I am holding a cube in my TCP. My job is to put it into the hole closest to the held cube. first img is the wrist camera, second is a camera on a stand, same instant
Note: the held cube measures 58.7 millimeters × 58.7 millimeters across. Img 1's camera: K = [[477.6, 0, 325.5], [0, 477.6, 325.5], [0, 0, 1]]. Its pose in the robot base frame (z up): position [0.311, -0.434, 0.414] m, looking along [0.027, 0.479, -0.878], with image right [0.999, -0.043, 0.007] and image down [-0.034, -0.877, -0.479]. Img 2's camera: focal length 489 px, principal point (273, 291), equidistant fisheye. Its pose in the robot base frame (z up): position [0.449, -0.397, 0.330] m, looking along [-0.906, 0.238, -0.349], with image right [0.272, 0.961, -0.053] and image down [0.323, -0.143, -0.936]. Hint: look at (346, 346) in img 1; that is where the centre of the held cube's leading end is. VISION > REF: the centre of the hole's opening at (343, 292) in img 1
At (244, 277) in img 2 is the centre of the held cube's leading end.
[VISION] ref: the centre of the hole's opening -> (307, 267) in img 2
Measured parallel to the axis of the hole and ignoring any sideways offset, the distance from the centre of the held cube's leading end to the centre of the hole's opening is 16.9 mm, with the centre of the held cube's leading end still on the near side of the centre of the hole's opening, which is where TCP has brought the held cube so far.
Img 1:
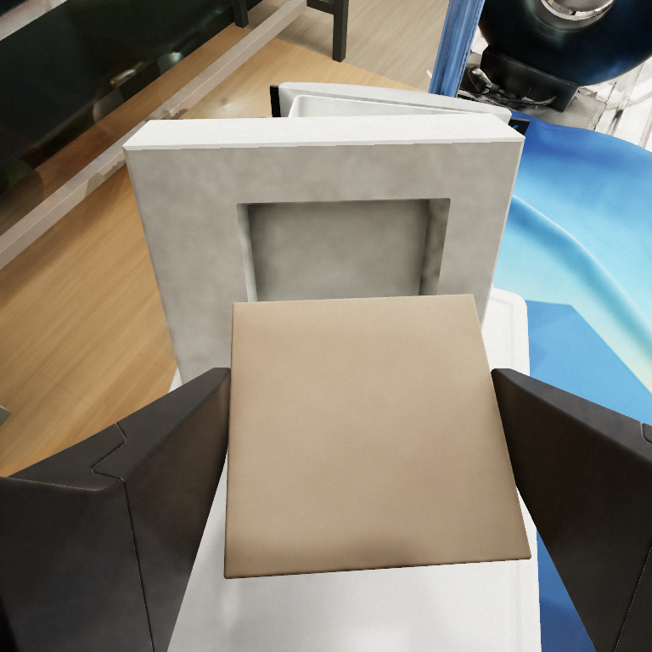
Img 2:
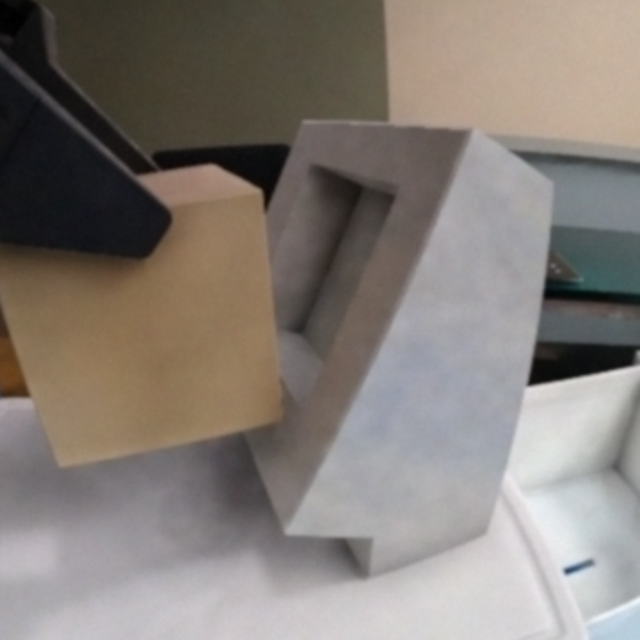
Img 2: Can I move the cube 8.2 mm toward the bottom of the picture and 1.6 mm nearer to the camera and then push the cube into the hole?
No. That move goes the wrong way. Tilt the cube's back end 27.4° toward the top of the picture and 4.7° nearer to the camera, pivoting on its leading end. Shift the cube 8.2 mm toward the top of the picture and 1.6 mm nearer to the camera. Then push it straight in.
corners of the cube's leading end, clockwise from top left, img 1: (232, 301), (473, 292), (423, 376), (257, 384)
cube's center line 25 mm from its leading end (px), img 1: (353, 430)
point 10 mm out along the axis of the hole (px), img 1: (345, 310)
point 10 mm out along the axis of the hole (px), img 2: (277, 257)
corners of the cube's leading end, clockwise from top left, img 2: (213, 163), (262, 189), (284, 421), (234, 328)
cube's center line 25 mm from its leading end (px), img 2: (156, 294)
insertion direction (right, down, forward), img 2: [0.89, 0.27, 0.36]
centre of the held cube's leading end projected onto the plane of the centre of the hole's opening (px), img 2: (297, 294)
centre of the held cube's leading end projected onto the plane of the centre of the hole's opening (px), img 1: (342, 314)
